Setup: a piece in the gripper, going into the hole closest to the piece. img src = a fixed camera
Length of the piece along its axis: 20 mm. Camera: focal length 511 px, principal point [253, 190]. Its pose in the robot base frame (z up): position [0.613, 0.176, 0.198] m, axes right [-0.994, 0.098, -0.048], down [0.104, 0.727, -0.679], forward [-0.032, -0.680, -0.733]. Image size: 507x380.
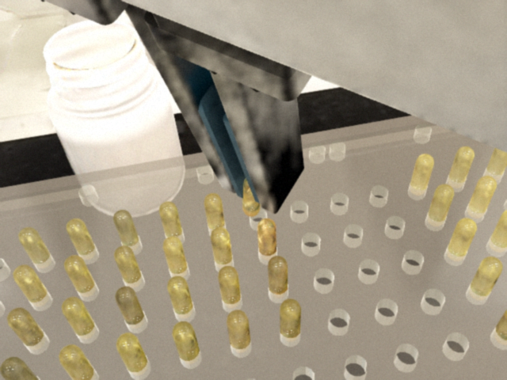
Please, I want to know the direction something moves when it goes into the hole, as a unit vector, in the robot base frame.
[0.00, 0.00, -1.00]
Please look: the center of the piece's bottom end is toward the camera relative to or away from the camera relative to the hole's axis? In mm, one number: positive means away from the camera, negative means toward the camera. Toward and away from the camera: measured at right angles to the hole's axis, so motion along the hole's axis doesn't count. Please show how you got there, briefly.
Bottom at [251, 213], hole at [258, 214]
Gap along the axis ≈ 5.4 mm
Pushed straight in, it lands at [252, 223]
Its miss has a component of 7.7 px toward the camera
Scale that way ≈ 2.14 px/mm
Offset = 7.7 / 2.14 = 3.6 mm
=> -3.6
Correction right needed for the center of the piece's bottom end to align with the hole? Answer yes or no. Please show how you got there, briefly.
Bottom at [251, 213], hole at [258, 214]
Gap along the axis ≈ 5.4 mm
Pushed straight in, it lands at [252, 223]
Its miss has a component of 6.6 px left
Scale that way ≈ 2.78 px/mm
Offset = 6.6 / 2.78 = 2.4 mm
=> Yes
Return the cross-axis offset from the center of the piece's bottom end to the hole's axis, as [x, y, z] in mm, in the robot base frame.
[-2.5, -3.5, 0.0]
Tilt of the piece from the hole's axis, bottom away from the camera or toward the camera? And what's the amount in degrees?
Away, 3°
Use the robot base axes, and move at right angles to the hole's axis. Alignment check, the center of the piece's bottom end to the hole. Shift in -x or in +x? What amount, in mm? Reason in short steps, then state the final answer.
Move right ≈ 2.4 mm, along [-1.00, 0.05, 0.00]
Move away from the camera ≈ 3.6 mm, along [-0.05, -1.00, 0.00]
x: 2.4 × -1.0 + 3.6 × -0.05 = -2.6 mm
=> -x, 2.6 mm
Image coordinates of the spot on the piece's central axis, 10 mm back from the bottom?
[251, 195]
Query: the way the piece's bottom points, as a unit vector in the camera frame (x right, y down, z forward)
[-0.01, 0.64, 0.77]
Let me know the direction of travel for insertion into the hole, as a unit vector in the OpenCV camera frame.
[0.05, 0.68, 0.73]
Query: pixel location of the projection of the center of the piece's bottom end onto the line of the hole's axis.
[257, 205]
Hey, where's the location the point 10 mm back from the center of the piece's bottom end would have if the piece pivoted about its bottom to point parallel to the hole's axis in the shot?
[249, 194]
